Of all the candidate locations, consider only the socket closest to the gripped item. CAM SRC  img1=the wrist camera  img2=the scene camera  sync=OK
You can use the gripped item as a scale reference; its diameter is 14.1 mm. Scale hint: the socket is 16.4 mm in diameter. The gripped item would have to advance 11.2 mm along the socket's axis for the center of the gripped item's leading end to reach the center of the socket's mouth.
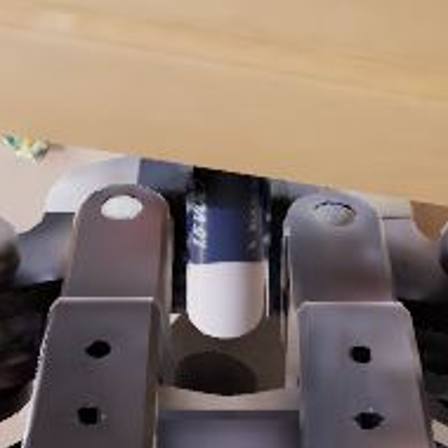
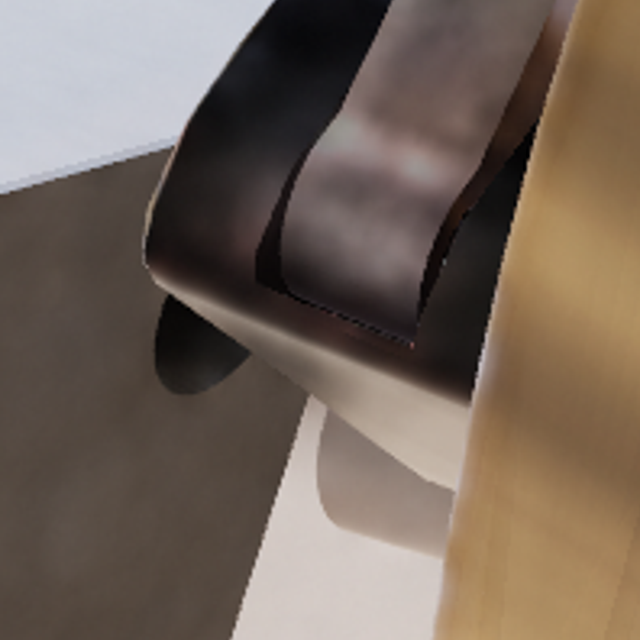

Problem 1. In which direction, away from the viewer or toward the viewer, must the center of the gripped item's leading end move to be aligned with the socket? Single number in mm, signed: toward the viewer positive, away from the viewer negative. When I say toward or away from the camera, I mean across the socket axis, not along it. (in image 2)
+4.9
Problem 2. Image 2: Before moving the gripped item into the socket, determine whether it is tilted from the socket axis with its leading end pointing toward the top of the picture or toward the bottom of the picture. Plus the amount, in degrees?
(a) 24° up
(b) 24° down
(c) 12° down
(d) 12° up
c
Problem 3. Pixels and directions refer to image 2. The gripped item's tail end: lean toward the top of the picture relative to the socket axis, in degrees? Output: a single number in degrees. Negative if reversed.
+12
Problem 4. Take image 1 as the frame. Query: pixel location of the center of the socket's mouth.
(215, 381)
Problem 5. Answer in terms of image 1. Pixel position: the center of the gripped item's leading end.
(225, 314)
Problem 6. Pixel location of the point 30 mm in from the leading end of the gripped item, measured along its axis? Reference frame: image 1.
(226, 197)
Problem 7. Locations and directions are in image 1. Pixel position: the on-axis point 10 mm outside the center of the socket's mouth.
(222, 341)
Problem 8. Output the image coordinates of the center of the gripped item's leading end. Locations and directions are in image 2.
(353, 427)
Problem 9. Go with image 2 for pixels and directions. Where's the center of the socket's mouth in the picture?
(230, 290)
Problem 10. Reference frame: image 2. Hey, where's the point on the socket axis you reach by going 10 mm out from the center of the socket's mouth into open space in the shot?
(341, 355)
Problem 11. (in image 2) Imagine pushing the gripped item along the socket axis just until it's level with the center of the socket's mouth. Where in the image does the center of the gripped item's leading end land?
(230, 354)
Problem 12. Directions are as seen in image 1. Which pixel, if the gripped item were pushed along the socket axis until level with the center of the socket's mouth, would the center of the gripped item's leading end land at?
(216, 359)
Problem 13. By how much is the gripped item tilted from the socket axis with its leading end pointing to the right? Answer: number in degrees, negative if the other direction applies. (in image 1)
+7
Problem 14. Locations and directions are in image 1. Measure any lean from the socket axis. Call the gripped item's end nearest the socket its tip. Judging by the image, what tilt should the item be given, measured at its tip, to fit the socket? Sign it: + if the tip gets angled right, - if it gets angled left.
-7°
